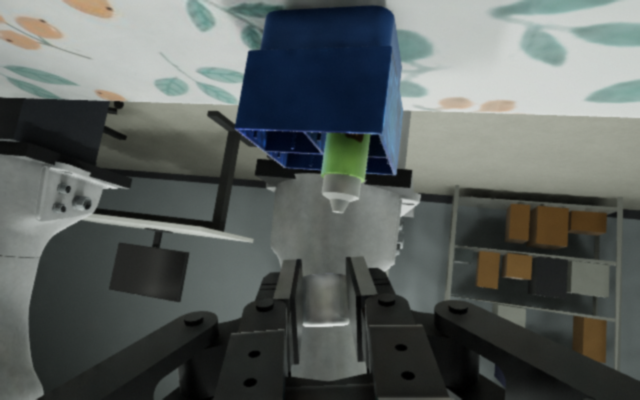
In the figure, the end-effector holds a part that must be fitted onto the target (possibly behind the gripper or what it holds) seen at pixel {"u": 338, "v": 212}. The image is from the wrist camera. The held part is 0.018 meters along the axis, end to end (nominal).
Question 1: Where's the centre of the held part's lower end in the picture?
[324, 277]

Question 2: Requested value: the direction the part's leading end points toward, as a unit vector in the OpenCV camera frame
[-0.04, -0.94, 0.33]

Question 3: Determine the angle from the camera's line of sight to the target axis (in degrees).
82°

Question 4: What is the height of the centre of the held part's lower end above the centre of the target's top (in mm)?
26.0 mm

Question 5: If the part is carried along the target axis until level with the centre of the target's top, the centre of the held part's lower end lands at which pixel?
[332, 212]

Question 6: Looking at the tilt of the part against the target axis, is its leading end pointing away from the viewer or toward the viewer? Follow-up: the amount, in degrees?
Away, 10°

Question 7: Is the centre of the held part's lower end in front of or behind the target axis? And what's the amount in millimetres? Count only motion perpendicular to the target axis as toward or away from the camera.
Can't tell exactly from this view: somewhere between 9.0 mm in front and 4.0 mm behind. A closer look or another angle would help.

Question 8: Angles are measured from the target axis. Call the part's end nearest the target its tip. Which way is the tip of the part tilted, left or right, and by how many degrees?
Left, 10 degrees

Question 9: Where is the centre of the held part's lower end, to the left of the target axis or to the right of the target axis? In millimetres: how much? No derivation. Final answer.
Left, 2.2 mm

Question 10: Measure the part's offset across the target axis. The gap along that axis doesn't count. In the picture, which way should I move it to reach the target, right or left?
right
